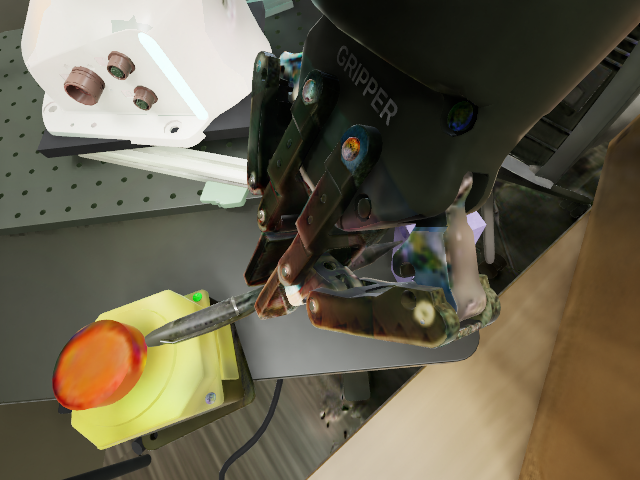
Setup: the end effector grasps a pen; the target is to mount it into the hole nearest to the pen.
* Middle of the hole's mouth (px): (402, 230)
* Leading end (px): (402, 241)
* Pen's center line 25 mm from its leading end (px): (363, 256)
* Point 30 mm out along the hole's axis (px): (353, 249)
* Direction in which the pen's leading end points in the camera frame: [0.92, -0.34, 0.21]
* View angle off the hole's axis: 75°
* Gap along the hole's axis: 3 mm
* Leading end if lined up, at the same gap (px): (397, 231)
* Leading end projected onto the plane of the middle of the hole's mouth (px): (406, 239)
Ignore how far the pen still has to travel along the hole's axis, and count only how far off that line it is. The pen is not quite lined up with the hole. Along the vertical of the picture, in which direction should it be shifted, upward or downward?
Upward
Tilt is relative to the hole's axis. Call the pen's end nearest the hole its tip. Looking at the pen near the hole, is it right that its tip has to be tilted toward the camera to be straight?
Yes
